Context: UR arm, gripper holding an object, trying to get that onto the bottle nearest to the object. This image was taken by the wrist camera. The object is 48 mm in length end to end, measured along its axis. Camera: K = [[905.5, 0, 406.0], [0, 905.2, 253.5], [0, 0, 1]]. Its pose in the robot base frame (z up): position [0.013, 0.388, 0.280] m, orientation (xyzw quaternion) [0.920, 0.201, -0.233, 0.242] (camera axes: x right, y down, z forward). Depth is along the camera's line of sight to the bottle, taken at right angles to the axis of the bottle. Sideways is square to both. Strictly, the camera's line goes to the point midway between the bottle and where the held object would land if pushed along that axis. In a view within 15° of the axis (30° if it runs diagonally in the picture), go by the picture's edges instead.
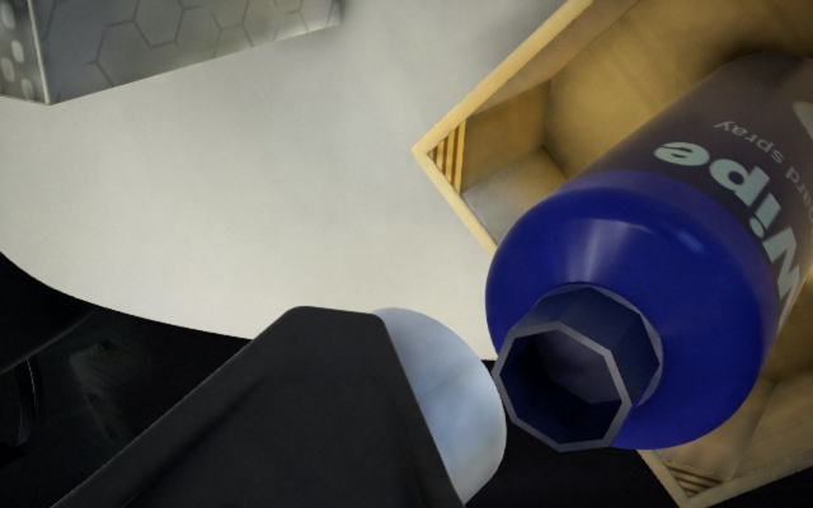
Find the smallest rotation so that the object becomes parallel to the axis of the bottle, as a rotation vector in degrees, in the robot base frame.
[1, 3, 0]

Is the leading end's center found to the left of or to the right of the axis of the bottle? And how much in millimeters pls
left, 13.6 mm

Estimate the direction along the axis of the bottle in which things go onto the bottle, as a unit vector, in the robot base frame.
[0.00, 0.00, -1.00]

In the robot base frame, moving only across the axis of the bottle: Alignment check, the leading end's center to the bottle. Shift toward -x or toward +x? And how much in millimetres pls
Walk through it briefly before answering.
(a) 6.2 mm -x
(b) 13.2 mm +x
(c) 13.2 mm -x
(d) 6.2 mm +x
Move to the right ≈ 13.6 mm, along [0.96, -0.27, 0.00]
Move away from the viewer ≈ -0.6 mm, along [-0.27, -0.96, 0.00]
x: 13.6 × 0.96 + -0.6 × -0.27 = 13.2 mm
So: b

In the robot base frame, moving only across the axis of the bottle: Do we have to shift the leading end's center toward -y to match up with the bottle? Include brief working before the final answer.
Move to the right ≈ 13.6 mm, along [0.96, -0.27, 0.00]
Move away from the viewer ≈ -0.6 mm, along [-0.27, -0.96, 0.00]
y: 13.6 × -0.27 + -0.6 × -0.96 = -3.1 mm
So: yes

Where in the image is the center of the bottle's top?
[558, 388]

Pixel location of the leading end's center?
[416, 401]

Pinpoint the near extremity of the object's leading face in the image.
[469, 341]

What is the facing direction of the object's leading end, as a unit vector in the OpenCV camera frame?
[0.57, -0.31, 0.76]

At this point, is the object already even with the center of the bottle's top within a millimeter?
no

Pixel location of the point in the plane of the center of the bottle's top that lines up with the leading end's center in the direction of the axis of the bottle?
[494, 330]
